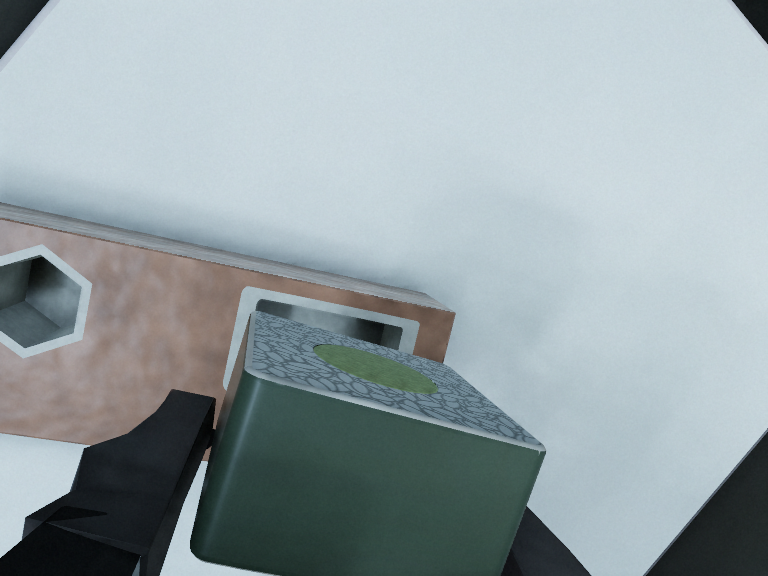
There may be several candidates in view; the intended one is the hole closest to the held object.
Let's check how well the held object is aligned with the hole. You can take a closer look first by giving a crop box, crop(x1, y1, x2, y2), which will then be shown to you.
crop(150, 206, 520, 576)
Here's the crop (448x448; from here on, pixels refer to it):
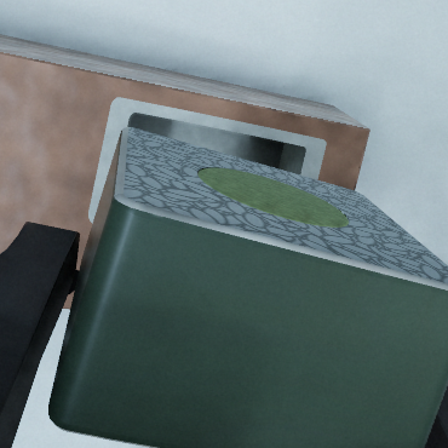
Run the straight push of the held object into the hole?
Not yet. Roll the held object 5° counterclockwise, as seen from its back end. Shift the held object 1 mm right and 6 mm toward the bottom of the picture. Then guide it straight in.
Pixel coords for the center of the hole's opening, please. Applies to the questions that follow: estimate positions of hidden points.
(209, 180)
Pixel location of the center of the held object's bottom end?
(226, 223)
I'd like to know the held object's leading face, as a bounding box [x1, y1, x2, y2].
[82, 123, 362, 313]
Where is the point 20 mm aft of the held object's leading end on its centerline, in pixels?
(244, 280)
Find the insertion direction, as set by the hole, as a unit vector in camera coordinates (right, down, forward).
[-0.18, -0.15, 0.97]
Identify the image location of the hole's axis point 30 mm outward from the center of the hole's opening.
(222, 226)
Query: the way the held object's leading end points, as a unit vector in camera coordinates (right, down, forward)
[-0.18, -0.16, 0.97]
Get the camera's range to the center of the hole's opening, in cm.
14.8 cm
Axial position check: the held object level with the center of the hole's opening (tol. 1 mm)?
No
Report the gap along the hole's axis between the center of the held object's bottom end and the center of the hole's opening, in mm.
47 mm
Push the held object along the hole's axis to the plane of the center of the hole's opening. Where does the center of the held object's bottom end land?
(205, 151)
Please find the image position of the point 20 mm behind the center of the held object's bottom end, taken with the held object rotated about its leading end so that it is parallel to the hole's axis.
(243, 279)
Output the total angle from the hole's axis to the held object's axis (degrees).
1°
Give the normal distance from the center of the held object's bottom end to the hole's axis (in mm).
7 mm
